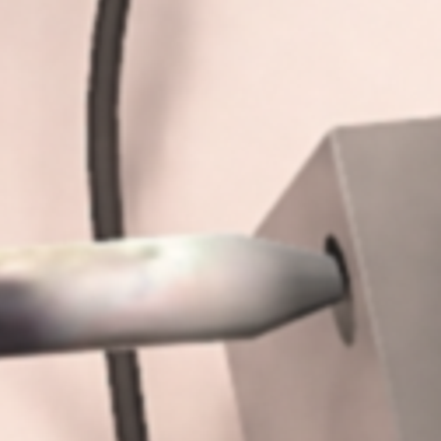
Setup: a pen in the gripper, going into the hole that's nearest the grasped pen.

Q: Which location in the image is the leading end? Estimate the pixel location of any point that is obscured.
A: [335, 279]
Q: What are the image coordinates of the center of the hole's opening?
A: [339, 290]
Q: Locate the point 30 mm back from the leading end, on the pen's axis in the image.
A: [55, 300]
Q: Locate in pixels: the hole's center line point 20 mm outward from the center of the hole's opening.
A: [150, 311]
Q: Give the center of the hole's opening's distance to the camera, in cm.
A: 43.1 cm
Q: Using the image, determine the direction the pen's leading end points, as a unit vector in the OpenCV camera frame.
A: [0.91, -0.07, 0.42]
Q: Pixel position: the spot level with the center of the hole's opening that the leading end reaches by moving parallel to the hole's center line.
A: [359, 276]
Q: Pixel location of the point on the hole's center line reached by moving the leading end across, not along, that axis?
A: [316, 293]
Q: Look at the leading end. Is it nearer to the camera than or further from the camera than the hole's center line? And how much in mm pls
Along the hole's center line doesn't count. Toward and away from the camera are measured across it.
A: nearer, 6.4 mm
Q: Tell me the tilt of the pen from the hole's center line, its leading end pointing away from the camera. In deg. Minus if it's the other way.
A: 7
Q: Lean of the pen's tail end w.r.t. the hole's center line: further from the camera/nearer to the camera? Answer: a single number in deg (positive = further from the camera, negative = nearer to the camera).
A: -7
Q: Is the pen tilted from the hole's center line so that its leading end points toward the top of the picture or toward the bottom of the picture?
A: down
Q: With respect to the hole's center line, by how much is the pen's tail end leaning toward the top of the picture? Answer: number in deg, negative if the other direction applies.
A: 2
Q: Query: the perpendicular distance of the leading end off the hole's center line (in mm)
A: 6.5 mm
